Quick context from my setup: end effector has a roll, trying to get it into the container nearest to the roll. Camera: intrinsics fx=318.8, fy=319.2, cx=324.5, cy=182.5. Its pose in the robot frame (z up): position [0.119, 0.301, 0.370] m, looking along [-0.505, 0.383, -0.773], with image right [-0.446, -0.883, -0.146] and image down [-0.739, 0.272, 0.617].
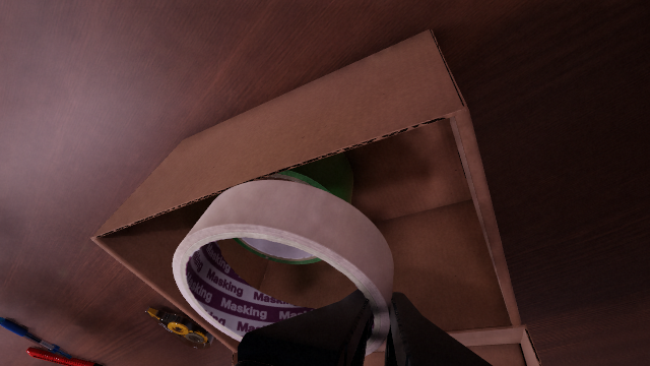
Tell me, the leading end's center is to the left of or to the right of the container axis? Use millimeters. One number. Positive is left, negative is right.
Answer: 5.7
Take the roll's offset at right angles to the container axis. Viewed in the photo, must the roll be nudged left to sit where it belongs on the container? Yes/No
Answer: No
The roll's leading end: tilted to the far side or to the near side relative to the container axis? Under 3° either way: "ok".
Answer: ok
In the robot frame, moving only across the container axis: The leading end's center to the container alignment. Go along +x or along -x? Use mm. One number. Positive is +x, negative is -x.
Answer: -21.7
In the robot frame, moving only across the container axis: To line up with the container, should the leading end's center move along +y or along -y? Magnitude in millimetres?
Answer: 9.9 mm +y
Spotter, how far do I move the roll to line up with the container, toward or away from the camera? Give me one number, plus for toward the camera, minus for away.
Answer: -23.1 mm
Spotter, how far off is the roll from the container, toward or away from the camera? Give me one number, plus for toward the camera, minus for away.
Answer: +23.1 mm
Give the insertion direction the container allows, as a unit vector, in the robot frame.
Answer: [0.00, 0.00, -1.00]
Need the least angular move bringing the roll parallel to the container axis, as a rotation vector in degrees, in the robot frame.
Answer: [3, -3, 0]
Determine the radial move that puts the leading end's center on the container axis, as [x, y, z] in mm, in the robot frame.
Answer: [-21.7, 9.9, 0.0]
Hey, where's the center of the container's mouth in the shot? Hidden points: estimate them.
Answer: [301, 280]
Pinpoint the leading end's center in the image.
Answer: [294, 258]
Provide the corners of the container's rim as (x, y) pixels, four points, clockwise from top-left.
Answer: [93, 235], [454, 111], [515, 326], [237, 351]
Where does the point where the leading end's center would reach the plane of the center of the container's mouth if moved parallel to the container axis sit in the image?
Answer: [297, 250]
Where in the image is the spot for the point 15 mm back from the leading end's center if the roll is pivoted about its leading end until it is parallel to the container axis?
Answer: [287, 286]
